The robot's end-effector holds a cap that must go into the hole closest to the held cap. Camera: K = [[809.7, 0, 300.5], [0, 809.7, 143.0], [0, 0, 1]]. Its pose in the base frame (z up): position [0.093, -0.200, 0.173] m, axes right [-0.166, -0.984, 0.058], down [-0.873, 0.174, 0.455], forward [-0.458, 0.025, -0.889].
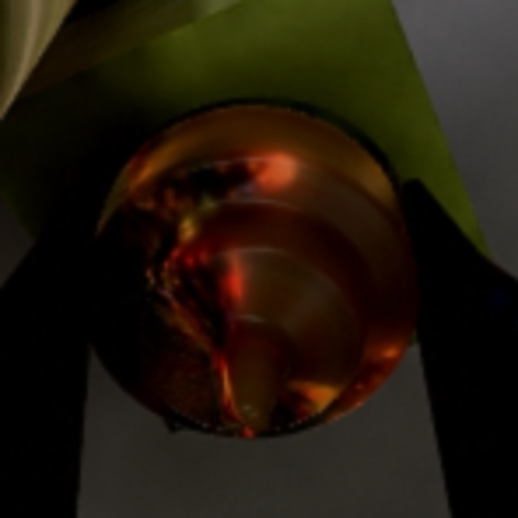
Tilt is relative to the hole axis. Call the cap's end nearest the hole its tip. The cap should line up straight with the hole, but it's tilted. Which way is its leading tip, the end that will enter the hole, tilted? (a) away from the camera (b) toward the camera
a
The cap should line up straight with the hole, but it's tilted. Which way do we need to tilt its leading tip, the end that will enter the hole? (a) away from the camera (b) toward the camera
b
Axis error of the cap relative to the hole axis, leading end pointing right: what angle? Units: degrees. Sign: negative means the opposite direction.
1
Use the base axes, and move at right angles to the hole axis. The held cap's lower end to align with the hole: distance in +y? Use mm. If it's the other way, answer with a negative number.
-1
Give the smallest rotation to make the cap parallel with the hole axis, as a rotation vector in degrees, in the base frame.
[0, -5, 0]
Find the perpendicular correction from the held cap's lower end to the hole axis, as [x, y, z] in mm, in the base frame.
[-0.5, -1.1, 0.0]
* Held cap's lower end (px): (253, 246)
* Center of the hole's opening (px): (259, 233)
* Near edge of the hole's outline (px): (257, 96)
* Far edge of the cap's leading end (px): (255, 369)
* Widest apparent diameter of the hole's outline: 301 px
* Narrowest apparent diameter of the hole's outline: 252 px
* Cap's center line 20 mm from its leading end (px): (252, 305)
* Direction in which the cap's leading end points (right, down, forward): [-0.05, -0.38, 0.92]
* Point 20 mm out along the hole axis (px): (260, 297)
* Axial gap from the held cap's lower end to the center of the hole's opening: 5 mm
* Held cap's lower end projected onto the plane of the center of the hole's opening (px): (253, 232)
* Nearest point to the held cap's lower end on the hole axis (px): (259, 247)
